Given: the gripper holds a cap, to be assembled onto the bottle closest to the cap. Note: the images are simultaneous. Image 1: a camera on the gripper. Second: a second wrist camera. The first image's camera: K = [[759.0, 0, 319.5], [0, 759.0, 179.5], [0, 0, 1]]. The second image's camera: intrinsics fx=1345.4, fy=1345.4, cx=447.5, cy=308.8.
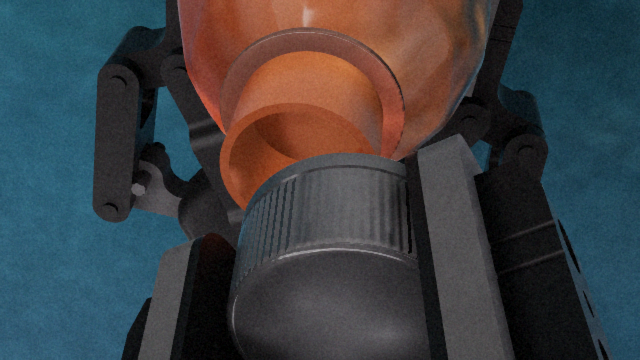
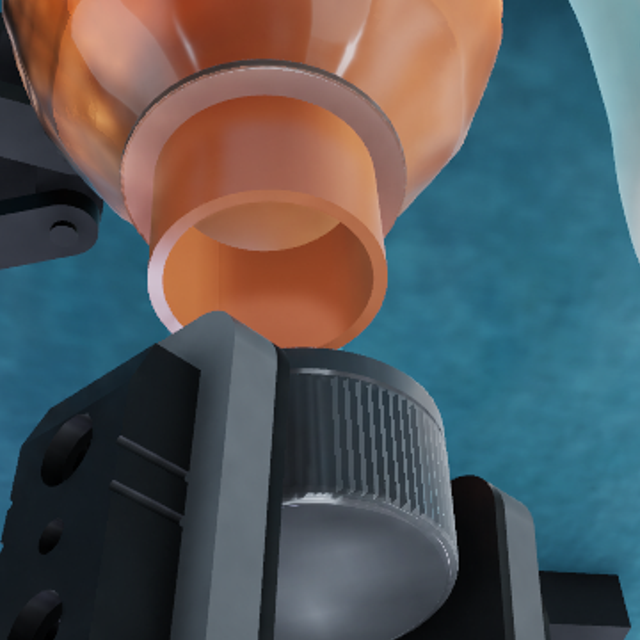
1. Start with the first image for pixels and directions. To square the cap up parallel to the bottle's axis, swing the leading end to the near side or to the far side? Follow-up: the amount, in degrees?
1 degree to the far side
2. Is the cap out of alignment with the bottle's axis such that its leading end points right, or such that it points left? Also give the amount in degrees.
4 degrees left
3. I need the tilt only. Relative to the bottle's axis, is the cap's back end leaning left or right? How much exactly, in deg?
4 degrees right
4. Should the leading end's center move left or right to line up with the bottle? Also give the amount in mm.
8.9 mm left
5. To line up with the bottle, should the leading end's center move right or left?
Left
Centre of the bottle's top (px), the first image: x=298, y=172
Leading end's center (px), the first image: x=348, y=237
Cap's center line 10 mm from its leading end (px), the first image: x=347, y=290
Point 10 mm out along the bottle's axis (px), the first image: x=289, y=212
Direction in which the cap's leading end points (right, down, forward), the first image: [0.05, -0.62, 0.78]
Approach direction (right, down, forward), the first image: [0.11, -0.59, 0.80]
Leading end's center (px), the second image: x=297, y=442
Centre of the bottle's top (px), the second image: x=269, y=283
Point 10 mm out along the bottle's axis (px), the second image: x=271, y=351
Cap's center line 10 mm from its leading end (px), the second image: x=300, y=525
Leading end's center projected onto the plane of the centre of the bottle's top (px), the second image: x=292, y=341
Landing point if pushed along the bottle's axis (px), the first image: x=356, y=175
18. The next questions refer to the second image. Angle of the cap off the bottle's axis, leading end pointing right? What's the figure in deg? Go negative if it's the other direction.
1
